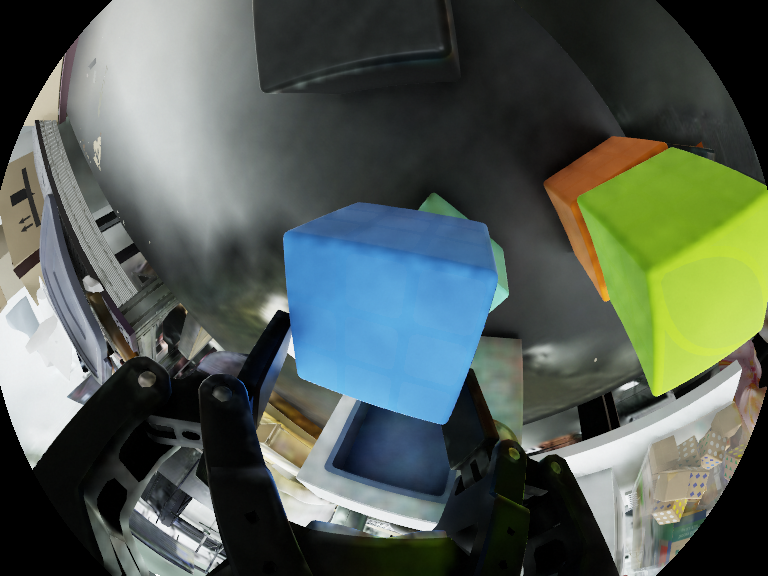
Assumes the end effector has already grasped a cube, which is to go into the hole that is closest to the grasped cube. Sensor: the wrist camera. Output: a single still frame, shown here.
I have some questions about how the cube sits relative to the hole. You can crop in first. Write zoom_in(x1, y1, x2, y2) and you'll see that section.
zoom_in(140, 116, 600, 576)
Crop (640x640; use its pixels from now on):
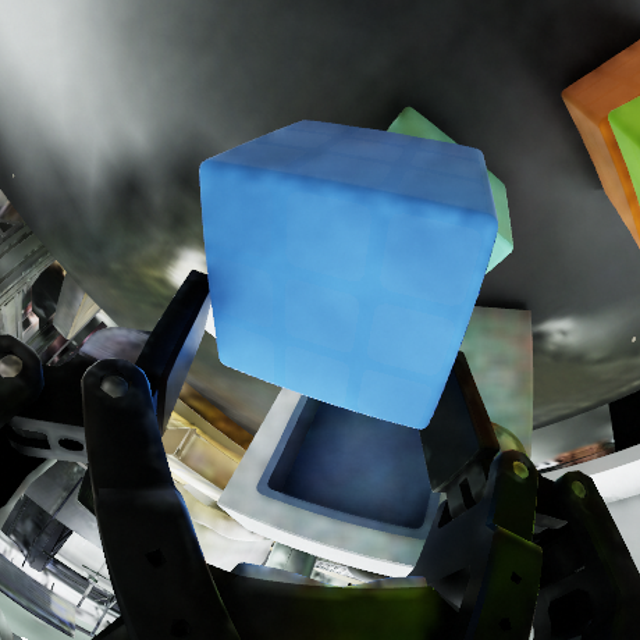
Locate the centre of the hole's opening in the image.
[361, 446]
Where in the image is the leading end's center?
[345, 335]
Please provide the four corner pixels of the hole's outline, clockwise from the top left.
[317, 377], [451, 400], [421, 530], [262, 486]
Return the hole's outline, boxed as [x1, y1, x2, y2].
[262, 377, 451, 530]
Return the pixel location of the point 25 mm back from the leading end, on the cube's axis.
[353, 267]
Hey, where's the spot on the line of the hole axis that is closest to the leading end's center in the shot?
[341, 353]
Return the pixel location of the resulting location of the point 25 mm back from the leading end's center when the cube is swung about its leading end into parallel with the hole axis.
[333, 270]
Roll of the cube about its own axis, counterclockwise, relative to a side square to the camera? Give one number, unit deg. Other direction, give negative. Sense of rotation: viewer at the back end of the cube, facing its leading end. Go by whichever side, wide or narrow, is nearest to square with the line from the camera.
-14
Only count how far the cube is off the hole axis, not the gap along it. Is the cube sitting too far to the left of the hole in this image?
No
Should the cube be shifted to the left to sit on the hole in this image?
Yes
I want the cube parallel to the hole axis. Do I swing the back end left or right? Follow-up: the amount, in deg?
13° left
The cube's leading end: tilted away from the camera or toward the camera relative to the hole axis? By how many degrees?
2° toward
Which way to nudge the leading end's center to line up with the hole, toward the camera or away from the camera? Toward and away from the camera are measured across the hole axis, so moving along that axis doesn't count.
toward
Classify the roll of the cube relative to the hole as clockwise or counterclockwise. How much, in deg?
1° counterclockwise
